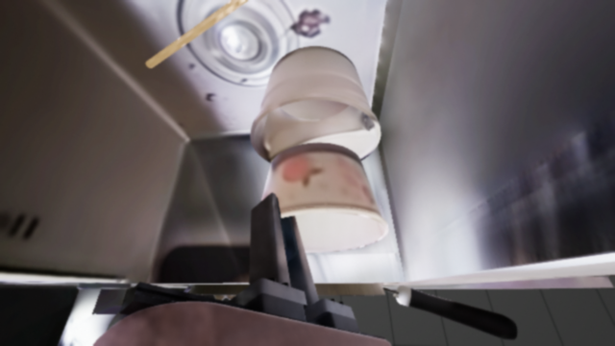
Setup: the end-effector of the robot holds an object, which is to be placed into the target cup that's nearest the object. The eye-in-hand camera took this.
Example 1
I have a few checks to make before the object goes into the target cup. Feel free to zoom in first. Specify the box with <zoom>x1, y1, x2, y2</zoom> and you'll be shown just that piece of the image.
<zoom>160, 30, 410, 280</zoom>
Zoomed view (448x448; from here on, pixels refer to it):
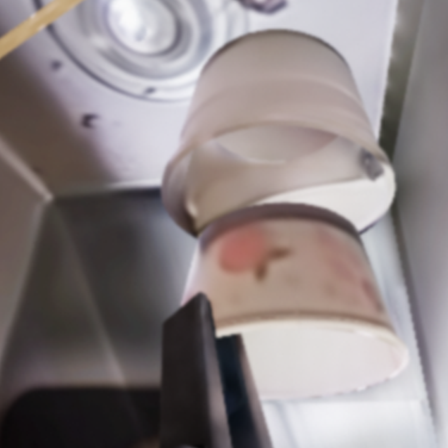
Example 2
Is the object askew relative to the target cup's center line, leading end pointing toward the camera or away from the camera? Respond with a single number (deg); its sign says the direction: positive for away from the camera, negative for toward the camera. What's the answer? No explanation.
5
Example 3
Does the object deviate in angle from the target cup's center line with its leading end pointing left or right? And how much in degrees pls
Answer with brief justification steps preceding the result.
Leading end at (278, 254)
50 mm back along its center line: (282, 339)
If it were straight, that would be at (280, 342)
The difference has a component of 2.1 px right
At about 2.01 px/mm, that's 2.1 / 2.01 = 1.0 mm
Its back end leans asin(1.0 / 50) = 1° that way, so its leading end points left
=> left, 1°
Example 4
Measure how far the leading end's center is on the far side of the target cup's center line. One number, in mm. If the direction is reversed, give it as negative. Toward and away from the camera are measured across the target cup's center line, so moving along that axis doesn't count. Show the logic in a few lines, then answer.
Leading end at (278, 254), target cup at (277, 204)
Gap along the axis ≈ 27.8 mm
Pushed straight in, it lands at (277, 212)
Its miss has a component of 7.6 px away from the camera
Scale that way ≈ 0.96 px/mm
Offset = 7.6 / 0.96 = 7.9 mm
=> 7.9
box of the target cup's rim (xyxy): [168, 125, 388, 253]
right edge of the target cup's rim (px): (386, 201)
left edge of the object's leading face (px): (197, 257)
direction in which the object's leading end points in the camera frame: [-0.02, -0.85, 0.53]
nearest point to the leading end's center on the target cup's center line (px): (278, 247)
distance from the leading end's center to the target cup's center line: 7.9 mm
